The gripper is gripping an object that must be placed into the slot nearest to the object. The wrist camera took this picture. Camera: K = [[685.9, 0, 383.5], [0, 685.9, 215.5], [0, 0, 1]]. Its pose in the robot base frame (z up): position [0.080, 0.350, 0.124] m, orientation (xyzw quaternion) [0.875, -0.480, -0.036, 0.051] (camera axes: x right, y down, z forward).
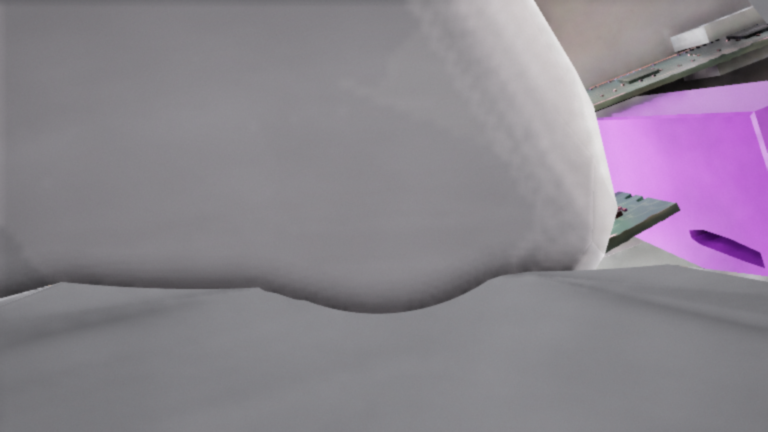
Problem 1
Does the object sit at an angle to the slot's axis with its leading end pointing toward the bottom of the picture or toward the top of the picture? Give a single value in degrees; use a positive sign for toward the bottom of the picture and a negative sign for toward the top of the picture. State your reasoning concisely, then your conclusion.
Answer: Leading end at (646, 199)
10 mm back along its center line: (605, 222)
If it were straight, that would be at (601, 216)
The difference has a component of 7.2 px toward the bottom of the picture
At about 4.69 px/mm, that's 7.2 / 4.69 = 1.5 mm
Its rear end leans asin(1.5 / 10) = 9° that way, so its leading end points toward the top of the picture
Answer: -9
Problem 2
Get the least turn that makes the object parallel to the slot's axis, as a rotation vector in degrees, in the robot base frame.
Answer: [-1, -2, -8]
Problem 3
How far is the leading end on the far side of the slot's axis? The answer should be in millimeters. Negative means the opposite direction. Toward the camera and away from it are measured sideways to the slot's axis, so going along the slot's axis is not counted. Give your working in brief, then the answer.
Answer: Leading end at (646, 199), slot at (722, 244)
Gap along the axis ≈ 11.9 mm
Pushed straight in, it lands at (699, 179)
Its miss has a component of 6.3 px nearer to the camera
Scale that way ≈ 1.79 px/mm
Offset = 6.3 / 1.79 = 3.5 mm
Answer: -3.5
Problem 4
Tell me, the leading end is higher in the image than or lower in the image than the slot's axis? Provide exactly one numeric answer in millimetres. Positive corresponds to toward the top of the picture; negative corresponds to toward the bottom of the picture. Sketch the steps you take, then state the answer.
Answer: Leading end at (646, 199), slot at (722, 244)
Gap along the axis ≈ 11.9 mm
Pushed straight in, it lands at (699, 179)
Its miss has a component of 69.2 px toward the top of the picture
Scale that way ≈ 4.74 px/mm
Offset = 69.2 / 4.74 = 14.6 mm
Answer: 14.6
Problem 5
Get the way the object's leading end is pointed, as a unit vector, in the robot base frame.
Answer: [0.88, -0.47, -0.04]
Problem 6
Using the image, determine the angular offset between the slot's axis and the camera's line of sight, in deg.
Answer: 70
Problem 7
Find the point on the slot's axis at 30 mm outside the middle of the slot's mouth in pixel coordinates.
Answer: (589, 293)
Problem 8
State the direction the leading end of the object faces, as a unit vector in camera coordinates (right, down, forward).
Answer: [0.87, -0.49, -0.03]
